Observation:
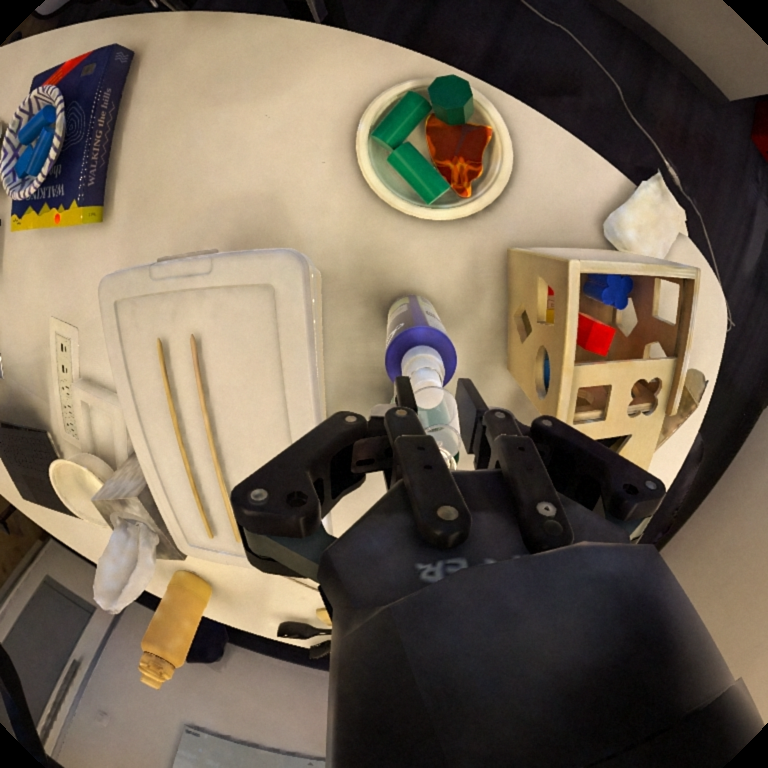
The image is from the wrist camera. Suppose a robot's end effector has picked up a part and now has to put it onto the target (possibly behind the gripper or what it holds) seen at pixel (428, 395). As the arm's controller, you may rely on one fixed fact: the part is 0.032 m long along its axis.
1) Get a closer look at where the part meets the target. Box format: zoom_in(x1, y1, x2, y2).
zoom_in(360, 350, 500, 490)
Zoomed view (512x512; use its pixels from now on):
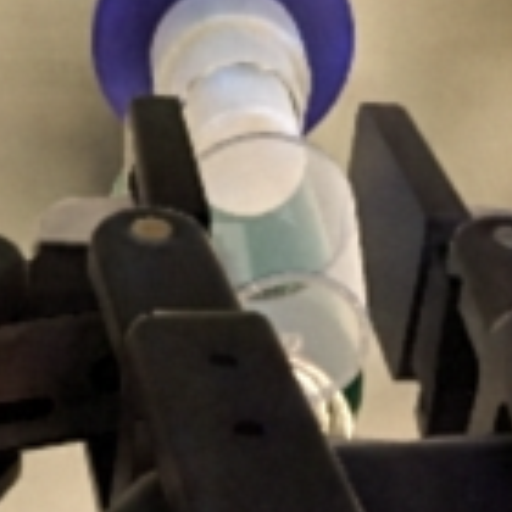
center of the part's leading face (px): [259, 217]
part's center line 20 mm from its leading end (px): [278, 293]
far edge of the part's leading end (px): [275, 297]
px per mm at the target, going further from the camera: 5.9
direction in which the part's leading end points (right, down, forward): [0.01, -0.40, 0.92]
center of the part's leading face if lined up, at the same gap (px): [262, 236]
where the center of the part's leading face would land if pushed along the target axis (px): [246, 149]
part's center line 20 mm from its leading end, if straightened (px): [274, 295]

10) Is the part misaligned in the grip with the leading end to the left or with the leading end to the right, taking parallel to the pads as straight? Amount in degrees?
2° right

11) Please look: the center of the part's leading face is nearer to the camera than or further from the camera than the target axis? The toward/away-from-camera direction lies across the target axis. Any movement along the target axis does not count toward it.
nearer

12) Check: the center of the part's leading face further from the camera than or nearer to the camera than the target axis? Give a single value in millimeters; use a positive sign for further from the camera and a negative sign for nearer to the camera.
-2.9
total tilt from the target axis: 1°
